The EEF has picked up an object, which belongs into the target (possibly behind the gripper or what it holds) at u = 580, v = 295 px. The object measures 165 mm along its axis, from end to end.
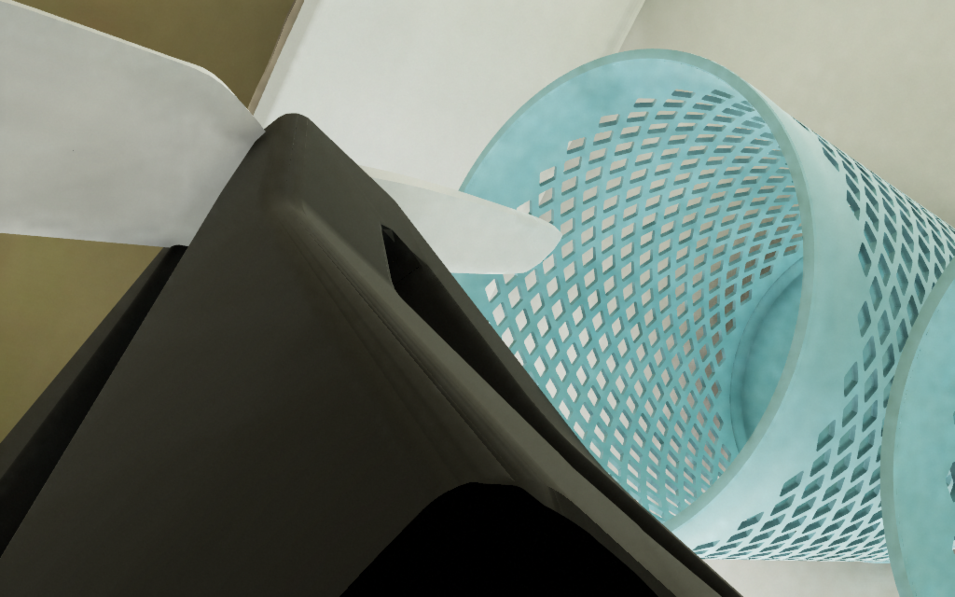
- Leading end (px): (544, 250)
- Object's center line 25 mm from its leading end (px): (494, 240)
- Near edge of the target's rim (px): (784, 365)
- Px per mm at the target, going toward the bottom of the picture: 5.6
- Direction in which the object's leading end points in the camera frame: [0.35, 0.01, 0.94]
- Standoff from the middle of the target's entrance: 13 mm
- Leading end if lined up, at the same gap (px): (528, 278)
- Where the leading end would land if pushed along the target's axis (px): (596, 268)
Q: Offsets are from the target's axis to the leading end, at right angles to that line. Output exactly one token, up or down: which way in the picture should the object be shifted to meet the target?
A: down
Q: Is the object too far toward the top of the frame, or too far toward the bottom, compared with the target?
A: Too far toward the top
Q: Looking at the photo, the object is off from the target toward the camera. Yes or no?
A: Yes
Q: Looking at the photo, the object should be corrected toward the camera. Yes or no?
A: No
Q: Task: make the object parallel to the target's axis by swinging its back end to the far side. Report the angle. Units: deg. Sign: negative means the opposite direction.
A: 30
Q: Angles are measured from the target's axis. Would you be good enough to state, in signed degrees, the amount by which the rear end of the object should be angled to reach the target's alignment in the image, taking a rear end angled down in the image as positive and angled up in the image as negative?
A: -3°
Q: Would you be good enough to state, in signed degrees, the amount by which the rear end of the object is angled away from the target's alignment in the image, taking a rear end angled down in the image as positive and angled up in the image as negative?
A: +3°
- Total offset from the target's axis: 6 mm
